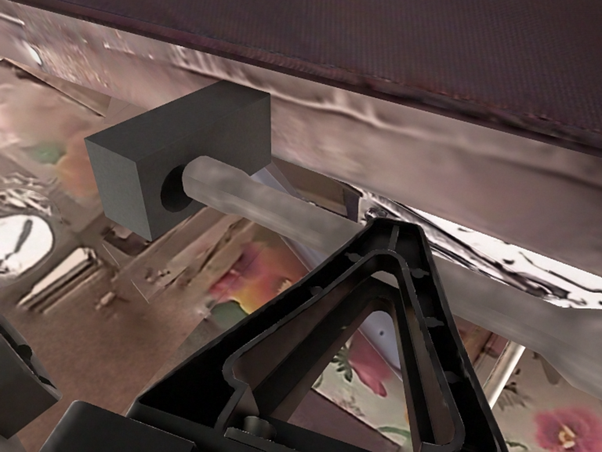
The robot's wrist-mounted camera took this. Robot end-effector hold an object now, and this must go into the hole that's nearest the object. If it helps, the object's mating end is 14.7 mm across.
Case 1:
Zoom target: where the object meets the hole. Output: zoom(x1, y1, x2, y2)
zoom(130, 90, 320, 280)
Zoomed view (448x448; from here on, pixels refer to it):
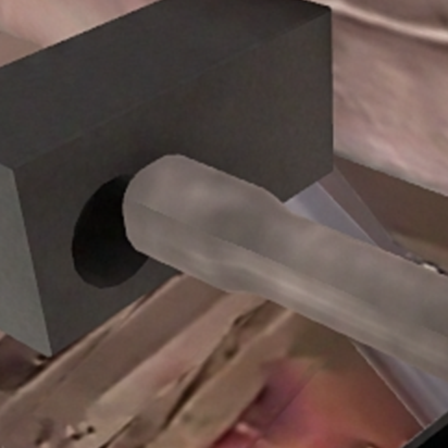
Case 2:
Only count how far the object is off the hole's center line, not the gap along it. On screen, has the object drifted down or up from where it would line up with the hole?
Up
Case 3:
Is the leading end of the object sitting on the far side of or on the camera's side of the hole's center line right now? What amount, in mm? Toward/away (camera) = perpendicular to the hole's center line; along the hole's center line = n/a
camera's side, 2.4 mm
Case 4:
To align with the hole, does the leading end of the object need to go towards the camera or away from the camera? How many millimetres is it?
away, 2.4 mm
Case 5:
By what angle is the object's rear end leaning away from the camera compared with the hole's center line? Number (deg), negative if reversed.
0
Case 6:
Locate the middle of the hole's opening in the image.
(118, 231)
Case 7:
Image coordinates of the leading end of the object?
(148, 198)
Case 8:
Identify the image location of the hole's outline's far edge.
(154, 247)
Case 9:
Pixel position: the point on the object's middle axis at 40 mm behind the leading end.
(377, 298)
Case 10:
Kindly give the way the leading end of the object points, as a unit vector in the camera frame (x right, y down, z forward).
[-0.82, -0.36, 0.43]
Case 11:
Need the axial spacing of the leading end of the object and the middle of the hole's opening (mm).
4.4 mm
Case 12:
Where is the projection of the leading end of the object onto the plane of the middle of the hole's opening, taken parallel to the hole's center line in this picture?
(126, 188)
